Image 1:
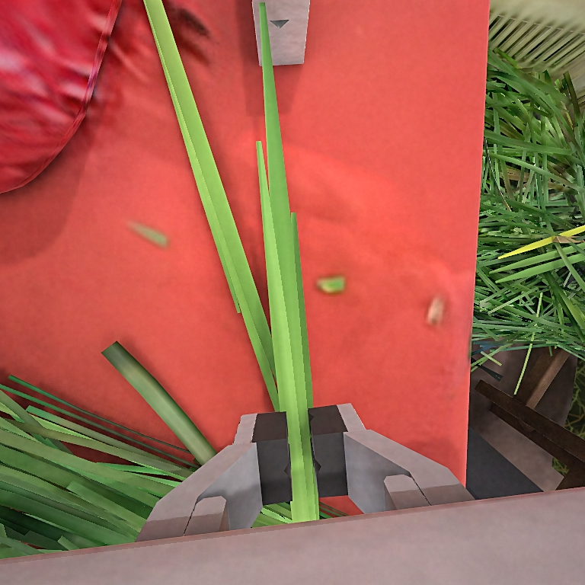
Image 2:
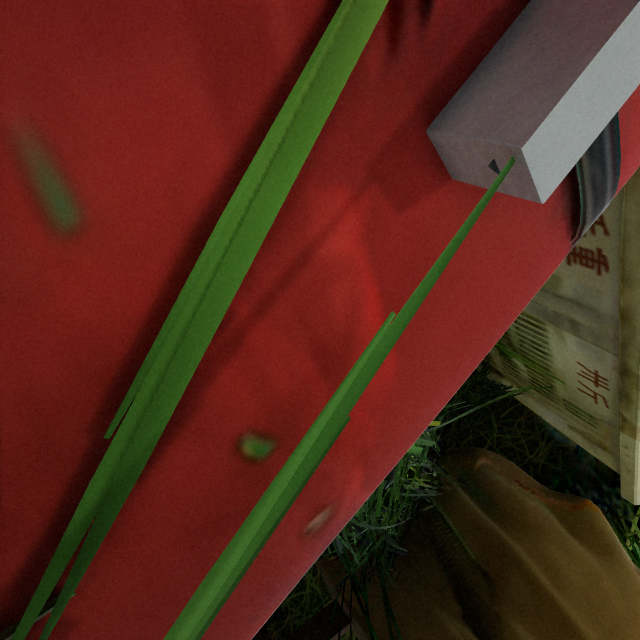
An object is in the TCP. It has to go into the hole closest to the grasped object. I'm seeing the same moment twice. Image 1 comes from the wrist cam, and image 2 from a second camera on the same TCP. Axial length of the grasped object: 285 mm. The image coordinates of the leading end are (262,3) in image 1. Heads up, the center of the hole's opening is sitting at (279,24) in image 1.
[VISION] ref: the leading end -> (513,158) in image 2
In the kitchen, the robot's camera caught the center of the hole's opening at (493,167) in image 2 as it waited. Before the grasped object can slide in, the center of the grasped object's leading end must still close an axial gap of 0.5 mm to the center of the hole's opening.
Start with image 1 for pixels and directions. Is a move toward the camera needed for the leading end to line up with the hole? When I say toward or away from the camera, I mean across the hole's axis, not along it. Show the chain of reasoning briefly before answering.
Image 1: leading end at (262,3), hole at (279,24)
Image 2: leading end at (513,158), hole at (493,167)
Let g be the gap along the axis, d the offset away from image 1's camera, and s the offset to the right in image 1
s ≈ -5.1 mm
In image 1 it looks -4.8 mm out along the axis: 0.76 g + 0.65 d + 0.02 s = -4.8
In image 2 it looks 2.1 mm across the axis (right is positive): -0.72 d + 0.69 s = 2.1
Solving: g = 0.5 mm, d = -7.8 mm
=> no
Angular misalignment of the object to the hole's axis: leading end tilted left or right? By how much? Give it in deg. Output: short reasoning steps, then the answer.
Leading end at (262,3)
50 mm back along its center line: (275,169)
If it were straight, that would be at (276,174)
The difference has a component of 0.2 px left
At about 3.08 px/mm, that's 0.2 / 3.08 = 0.1 mm
Its rear end leans asin(0.1 / 50) = 0° that way
=> 0 degrees
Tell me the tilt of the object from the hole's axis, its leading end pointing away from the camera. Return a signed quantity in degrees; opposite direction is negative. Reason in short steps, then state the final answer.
Leading end at (262,3)
50 mm back along its center line: (275,169)
If it were straight, that would be at (276,174)
The difference has a component of 4.7 px toward the camera
At about 1.13 px/mm, that's 4.7 / 1.13 = 4.2 mm
Its rear end leans asin(4.2 / 50) = 5° that way, so its leading end points away from the camera
=> 5
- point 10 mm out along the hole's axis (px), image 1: (282,57)
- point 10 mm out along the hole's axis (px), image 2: (465,201)
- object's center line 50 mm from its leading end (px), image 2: (376,353)
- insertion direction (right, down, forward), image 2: [0.62, -0.78, 0.00]
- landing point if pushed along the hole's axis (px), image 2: (514,156)
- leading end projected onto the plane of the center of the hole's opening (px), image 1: (261,1)
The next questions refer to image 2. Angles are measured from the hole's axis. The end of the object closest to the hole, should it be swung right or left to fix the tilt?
It should be swung right.
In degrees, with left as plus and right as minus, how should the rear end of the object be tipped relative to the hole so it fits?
+3°
